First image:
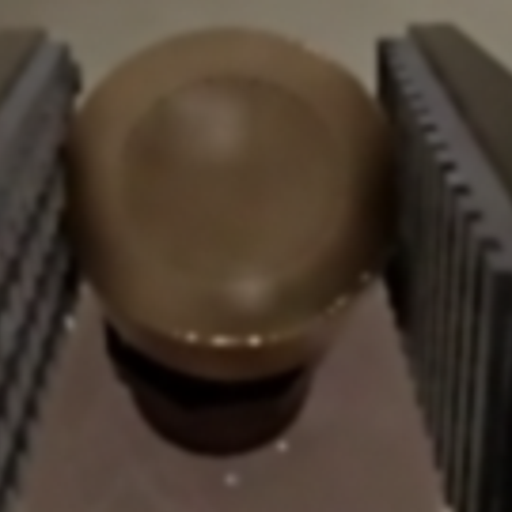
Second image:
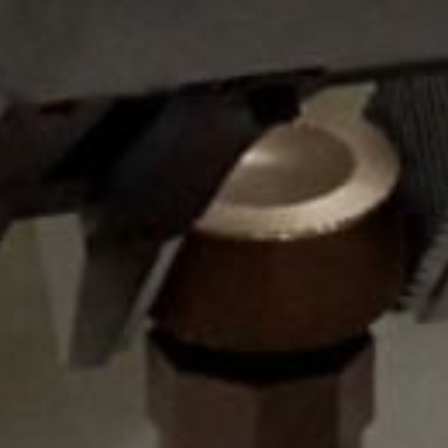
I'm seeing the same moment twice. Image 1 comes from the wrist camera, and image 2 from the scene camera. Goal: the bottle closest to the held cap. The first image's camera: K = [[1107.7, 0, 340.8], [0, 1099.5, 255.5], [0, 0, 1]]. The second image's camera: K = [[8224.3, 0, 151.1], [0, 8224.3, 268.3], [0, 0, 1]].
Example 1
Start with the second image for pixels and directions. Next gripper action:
Tilt the held cap's top 3 degrees away from the viewer, pivoting on its bottom. Shift the held cap 5.1 mm toward the viewer. Then guide it straight on.
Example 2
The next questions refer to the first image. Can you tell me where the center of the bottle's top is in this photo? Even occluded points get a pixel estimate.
(218, 292)
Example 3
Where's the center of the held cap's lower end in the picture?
(235, 233)
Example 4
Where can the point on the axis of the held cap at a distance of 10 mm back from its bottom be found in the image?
(233, 195)
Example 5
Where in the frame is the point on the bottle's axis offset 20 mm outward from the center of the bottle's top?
(214, 211)
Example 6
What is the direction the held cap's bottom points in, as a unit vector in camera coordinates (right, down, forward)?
[-0.07, 0.31, 0.95]
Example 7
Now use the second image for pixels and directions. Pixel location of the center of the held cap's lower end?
(265, 283)
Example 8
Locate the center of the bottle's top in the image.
(260, 334)
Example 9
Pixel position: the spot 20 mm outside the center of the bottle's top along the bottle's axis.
(260, 163)
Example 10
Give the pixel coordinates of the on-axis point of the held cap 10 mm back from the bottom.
(265, 201)
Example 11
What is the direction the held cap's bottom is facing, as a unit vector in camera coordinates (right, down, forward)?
[0.01, 0.86, 0.50]
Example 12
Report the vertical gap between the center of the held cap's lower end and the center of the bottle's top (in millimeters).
3.4 mm
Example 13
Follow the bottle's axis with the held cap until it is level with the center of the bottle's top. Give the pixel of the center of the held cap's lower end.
(265, 312)
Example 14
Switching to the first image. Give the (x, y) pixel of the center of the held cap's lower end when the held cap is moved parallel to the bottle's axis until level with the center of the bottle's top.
(235, 246)
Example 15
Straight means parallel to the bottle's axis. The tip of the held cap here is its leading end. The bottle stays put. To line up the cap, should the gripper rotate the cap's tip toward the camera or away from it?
Rotate the tip 3° toward the camera.
